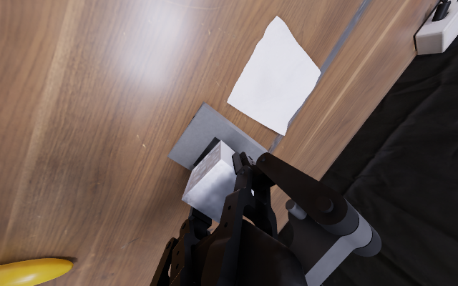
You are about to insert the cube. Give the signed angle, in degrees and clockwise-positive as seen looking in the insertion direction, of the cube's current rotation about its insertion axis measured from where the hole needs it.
+5°

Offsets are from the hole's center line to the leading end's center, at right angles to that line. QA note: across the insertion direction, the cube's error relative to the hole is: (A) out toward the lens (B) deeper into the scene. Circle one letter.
A

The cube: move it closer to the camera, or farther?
Farther

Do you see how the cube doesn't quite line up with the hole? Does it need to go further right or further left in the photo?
It needs to go further left.

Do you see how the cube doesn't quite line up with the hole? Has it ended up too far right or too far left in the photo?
It's ended up too far right.
